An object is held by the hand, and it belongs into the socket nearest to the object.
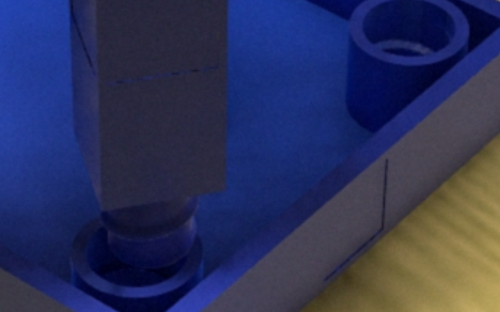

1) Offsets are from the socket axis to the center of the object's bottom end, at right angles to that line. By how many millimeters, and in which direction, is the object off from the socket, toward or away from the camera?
2.6 mm away from the camera

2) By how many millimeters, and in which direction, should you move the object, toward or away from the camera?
2.6 mm toward the camera

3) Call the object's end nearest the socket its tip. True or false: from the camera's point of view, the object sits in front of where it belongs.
False

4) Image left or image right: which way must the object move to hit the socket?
Image left
